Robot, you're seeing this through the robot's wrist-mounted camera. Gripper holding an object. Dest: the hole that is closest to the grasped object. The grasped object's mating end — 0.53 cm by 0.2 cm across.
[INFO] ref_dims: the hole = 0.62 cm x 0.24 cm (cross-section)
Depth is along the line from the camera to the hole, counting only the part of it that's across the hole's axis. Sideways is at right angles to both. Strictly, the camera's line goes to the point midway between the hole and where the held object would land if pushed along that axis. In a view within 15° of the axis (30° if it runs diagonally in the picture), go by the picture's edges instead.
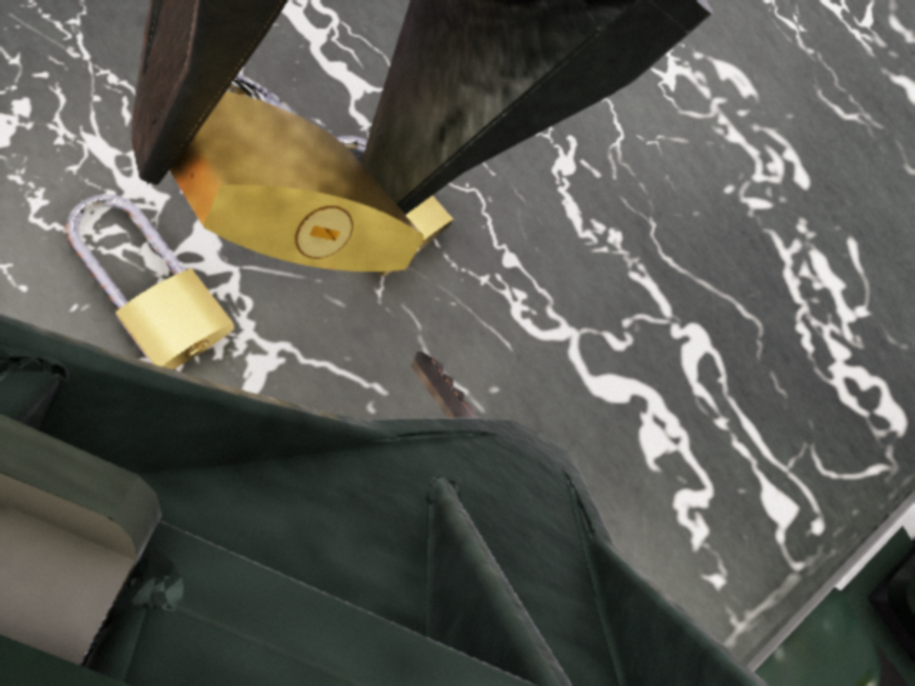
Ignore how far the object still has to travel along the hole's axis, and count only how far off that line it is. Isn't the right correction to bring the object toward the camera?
Yes
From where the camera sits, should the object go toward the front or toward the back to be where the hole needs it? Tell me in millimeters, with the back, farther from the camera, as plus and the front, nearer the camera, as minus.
-4.5 mm
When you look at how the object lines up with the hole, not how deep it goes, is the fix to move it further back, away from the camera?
No
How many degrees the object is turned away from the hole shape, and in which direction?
14° counterclockwise
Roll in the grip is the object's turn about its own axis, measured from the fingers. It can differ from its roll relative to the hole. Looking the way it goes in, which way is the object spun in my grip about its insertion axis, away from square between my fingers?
Counterclockwise
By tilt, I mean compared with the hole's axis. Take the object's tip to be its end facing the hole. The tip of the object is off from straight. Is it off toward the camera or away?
away
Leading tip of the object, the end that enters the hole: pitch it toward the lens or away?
Toward the lens
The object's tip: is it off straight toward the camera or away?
Away, by 2°.
